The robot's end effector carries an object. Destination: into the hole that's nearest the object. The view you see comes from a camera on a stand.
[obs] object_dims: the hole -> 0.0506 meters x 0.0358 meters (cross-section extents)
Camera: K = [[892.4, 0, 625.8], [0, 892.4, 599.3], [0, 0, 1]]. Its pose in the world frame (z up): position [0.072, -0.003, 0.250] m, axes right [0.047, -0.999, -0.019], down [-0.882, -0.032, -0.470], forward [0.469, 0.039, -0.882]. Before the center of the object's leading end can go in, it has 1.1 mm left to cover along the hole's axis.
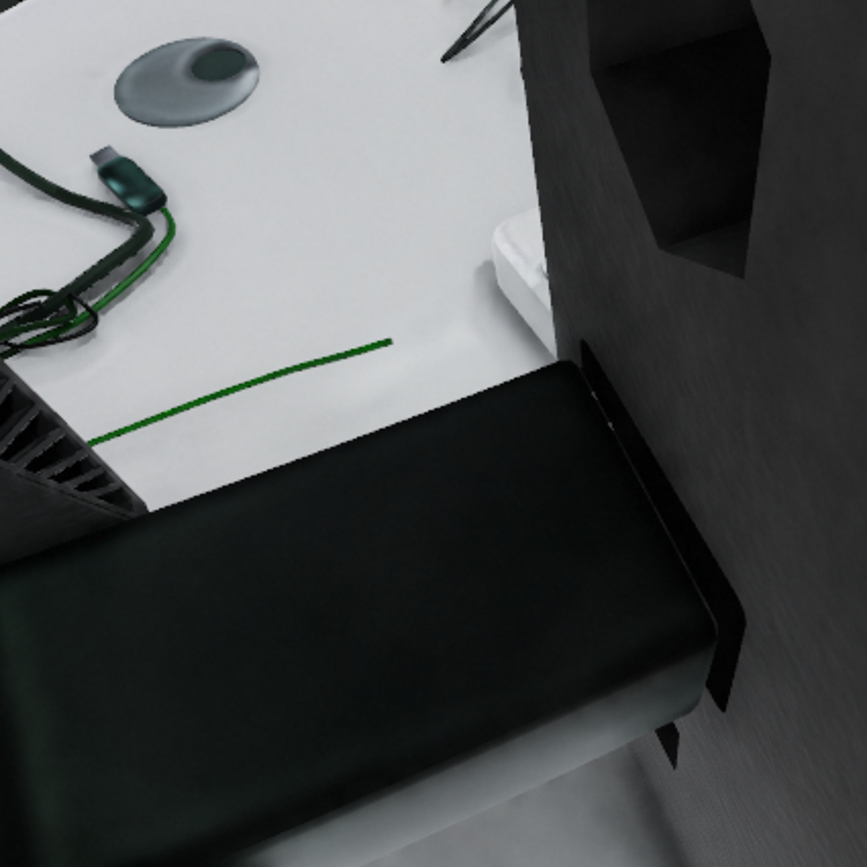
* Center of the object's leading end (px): [644, 537]
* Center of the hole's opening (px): [654, 532]
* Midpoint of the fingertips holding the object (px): [146, 728]
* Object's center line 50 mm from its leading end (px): [324, 669]
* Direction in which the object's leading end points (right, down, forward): [0.91, -0.38, 0.18]
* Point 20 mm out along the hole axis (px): [529, 582]
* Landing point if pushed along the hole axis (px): [650, 535]
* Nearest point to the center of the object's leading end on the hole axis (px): [648, 534]
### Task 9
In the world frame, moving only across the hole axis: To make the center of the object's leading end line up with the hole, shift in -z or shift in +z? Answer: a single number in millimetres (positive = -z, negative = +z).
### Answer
-3
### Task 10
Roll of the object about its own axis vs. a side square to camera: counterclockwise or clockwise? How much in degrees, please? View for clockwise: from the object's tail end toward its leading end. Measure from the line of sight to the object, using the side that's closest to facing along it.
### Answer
Counterclockwise, 24.3 degrees
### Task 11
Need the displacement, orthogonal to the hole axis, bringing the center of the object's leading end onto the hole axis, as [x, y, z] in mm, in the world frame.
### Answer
[-1.1, -0.6, 2.7]
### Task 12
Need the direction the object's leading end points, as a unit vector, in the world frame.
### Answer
[0.46, -0.89, 0.01]
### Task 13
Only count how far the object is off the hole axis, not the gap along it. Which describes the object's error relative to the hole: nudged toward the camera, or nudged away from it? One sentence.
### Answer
It's nudged away from the camera.
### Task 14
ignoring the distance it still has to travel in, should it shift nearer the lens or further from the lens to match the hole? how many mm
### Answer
nearer the lens, 3 mm
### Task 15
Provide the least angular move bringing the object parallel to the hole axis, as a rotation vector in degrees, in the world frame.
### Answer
[0, 0, 0]
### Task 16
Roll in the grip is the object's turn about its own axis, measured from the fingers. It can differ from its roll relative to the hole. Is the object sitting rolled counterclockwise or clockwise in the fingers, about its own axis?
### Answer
Counterclockwise
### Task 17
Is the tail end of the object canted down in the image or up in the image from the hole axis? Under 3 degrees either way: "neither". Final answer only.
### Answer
neither
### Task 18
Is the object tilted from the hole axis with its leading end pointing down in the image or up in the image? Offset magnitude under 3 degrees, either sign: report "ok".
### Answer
ok
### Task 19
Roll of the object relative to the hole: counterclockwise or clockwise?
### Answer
Clockwise
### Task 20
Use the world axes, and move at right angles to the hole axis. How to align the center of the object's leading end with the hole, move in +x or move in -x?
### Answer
-x
